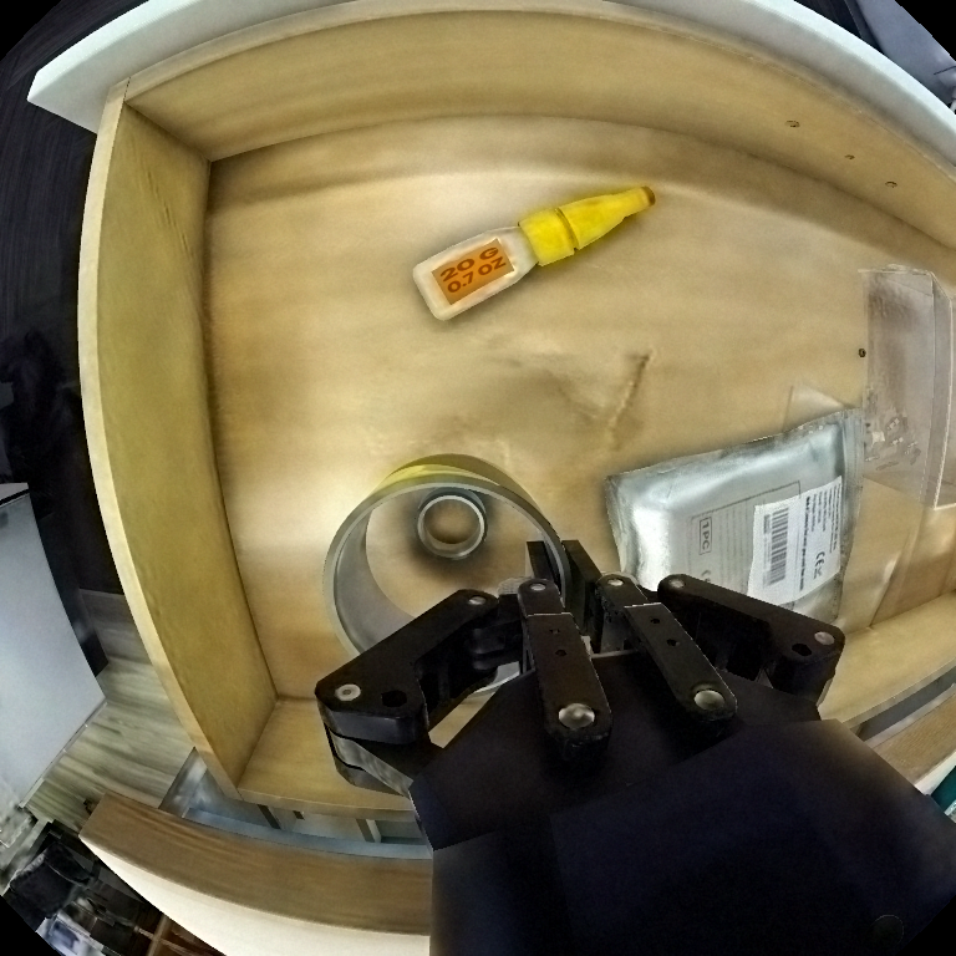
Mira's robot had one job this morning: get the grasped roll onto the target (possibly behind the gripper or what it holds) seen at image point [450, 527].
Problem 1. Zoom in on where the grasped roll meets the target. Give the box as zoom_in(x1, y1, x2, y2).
zoom_in(270, 380, 590, 700)
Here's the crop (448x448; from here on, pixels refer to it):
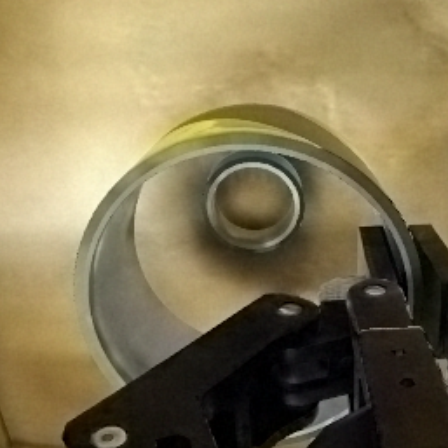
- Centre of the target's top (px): [253, 206]
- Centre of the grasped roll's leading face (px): [254, 237]
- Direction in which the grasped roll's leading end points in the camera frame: [-0.02, -0.17, 0.98]
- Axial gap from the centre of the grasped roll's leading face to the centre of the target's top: 11 mm
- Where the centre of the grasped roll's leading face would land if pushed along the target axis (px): [255, 224]
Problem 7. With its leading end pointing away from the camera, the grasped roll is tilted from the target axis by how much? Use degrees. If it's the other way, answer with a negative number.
5
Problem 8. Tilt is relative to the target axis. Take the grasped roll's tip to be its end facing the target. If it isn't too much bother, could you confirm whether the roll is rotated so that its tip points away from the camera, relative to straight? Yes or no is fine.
Yes
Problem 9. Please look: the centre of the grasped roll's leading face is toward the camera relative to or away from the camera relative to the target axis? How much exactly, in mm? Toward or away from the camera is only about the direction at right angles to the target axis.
6 mm away
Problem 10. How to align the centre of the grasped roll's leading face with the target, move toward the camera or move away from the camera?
Toward
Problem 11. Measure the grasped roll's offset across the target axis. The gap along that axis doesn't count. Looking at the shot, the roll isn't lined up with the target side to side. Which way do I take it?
Left
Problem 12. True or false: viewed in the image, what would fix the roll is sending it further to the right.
False
